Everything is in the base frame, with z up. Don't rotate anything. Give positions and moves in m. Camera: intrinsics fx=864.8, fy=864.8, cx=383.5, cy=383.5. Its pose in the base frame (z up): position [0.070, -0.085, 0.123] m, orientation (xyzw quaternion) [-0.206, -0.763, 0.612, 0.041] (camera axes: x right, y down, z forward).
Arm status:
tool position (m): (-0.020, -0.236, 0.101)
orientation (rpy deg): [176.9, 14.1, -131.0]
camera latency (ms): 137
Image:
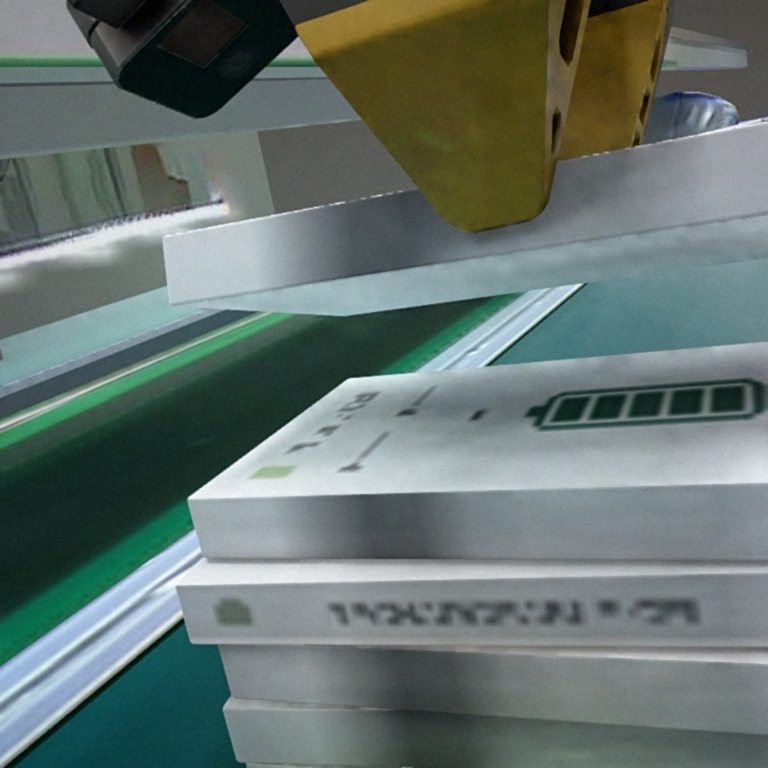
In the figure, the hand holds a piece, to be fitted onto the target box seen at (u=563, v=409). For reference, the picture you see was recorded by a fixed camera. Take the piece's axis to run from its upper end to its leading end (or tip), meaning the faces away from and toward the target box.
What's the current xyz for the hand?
(-0.020, -0.236, 0.101)

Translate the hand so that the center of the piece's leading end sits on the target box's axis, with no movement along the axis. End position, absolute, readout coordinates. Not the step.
(-0.014, -0.234, 0.101)

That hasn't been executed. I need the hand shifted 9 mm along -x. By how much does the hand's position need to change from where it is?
(-0.009, 0.000, 0.000)
